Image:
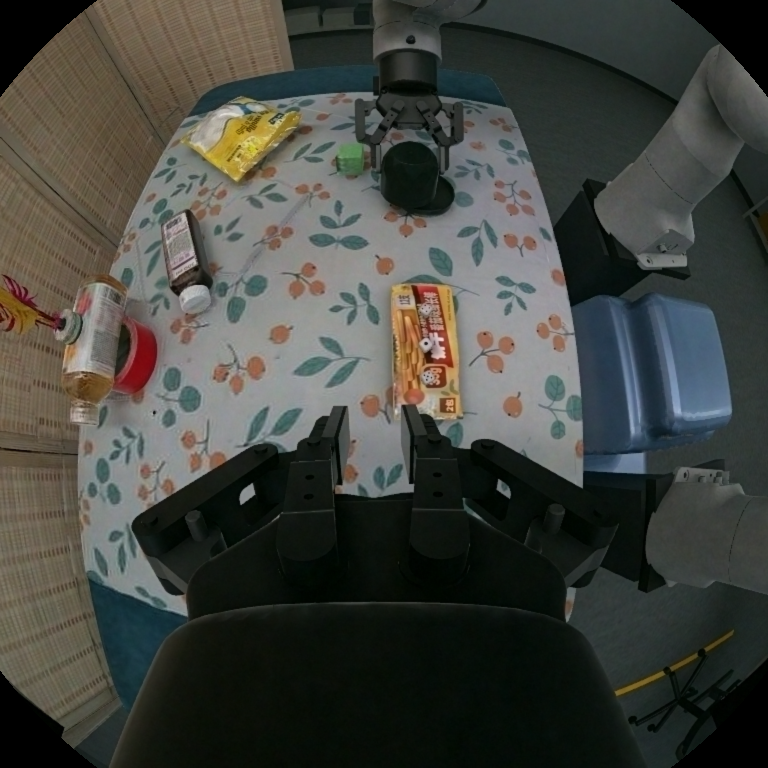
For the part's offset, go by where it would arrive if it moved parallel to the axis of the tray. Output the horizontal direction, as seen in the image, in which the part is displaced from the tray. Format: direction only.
left
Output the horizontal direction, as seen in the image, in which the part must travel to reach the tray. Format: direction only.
right
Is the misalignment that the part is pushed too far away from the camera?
No
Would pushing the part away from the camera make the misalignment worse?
No
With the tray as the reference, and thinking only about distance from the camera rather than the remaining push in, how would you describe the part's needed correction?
Further from the camera
